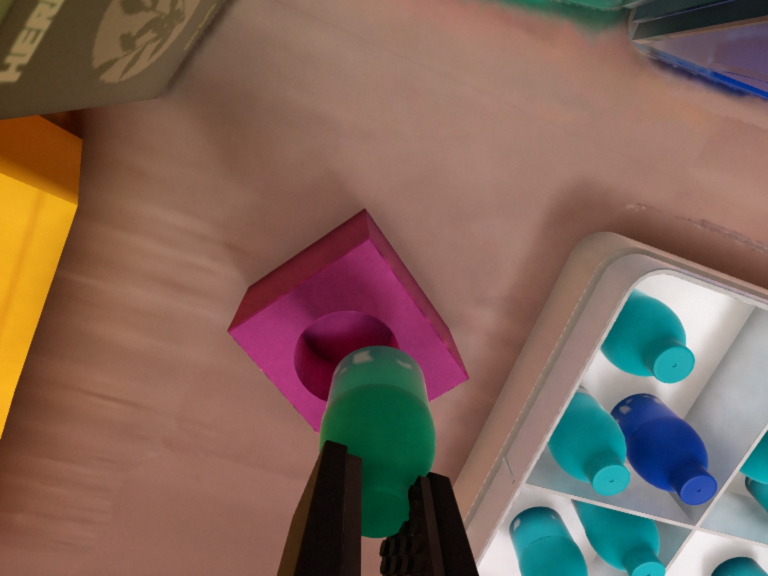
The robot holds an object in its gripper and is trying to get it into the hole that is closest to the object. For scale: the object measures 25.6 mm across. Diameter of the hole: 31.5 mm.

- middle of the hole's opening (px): [347, 359]
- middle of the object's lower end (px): [378, 383]
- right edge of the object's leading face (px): [424, 382]
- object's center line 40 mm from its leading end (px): [376, 511]
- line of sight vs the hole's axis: 29 degrees
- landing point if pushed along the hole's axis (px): [374, 344]
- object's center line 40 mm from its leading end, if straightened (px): [390, 496]
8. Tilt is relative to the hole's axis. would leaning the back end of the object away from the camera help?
no
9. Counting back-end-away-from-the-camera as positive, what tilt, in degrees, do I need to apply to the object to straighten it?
-5 degrees
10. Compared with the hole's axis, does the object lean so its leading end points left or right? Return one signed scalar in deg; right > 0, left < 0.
4
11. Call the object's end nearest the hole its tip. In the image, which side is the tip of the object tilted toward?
Right
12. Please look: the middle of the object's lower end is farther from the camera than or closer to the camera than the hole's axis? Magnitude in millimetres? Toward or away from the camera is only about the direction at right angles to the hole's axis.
closer, 4.6 mm
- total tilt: 6 degrees
